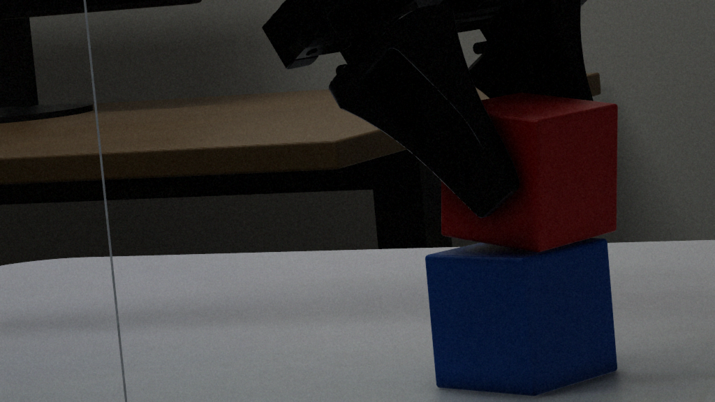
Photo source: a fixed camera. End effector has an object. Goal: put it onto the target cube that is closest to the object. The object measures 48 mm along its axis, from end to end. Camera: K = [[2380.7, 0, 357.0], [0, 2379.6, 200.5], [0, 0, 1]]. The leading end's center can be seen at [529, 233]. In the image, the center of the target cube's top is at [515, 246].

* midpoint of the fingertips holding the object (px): [549, 187]

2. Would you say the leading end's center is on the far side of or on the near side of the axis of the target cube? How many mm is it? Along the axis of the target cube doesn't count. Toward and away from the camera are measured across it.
Hard to tell from this view: somewhere between 3.0 mm to the near side and 9.0 mm to the far side. A closer look or another angle would help.

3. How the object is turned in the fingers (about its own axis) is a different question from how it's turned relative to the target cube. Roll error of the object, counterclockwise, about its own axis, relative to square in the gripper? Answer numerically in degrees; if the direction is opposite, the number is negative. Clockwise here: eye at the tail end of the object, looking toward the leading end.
1
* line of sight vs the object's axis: 78°
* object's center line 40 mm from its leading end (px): [529, 127]

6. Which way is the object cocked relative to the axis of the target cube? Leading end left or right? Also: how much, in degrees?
left, 5°

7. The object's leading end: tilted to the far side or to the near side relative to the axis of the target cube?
far side

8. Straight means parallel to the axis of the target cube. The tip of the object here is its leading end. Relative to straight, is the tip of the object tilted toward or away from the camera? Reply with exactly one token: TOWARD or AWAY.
AWAY

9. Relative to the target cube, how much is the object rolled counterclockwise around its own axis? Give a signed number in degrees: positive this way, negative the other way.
2
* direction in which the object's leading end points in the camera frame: [0.01, 0.98, 0.20]
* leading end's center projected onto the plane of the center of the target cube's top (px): [529, 243]
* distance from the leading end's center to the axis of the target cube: 7.8 mm
